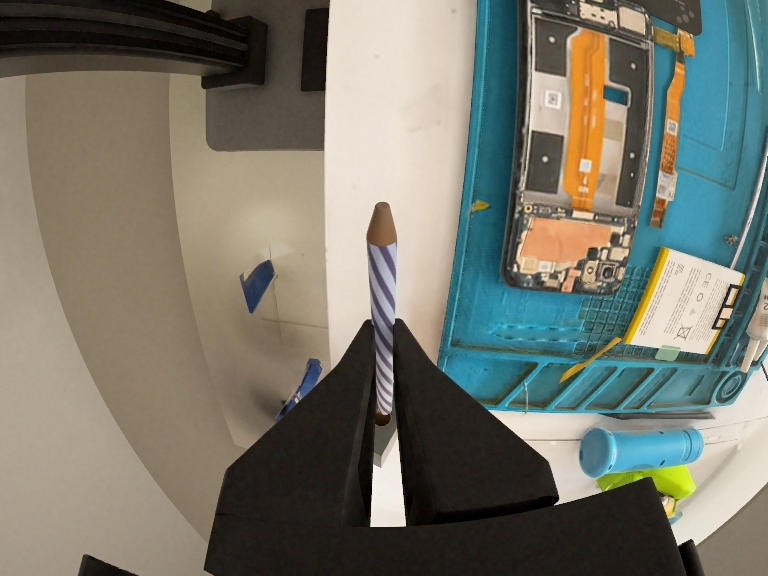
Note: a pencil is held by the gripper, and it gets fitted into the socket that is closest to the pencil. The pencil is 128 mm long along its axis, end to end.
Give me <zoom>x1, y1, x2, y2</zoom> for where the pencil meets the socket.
<zoom>340, 360, 440, 460</zoom>
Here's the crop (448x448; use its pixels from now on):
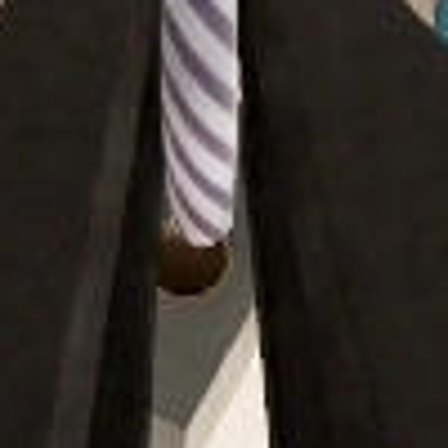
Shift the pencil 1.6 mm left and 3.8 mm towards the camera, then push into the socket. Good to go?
Yes. It's already straight, so go ahead.
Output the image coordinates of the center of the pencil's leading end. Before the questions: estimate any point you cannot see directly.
(201, 217)
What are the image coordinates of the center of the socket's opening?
(186, 257)
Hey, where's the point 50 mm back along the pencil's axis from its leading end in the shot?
(198, 32)
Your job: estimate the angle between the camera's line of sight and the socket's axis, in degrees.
17°
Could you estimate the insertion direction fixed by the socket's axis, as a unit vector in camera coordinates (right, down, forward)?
[-0.01, 0.62, 0.78]
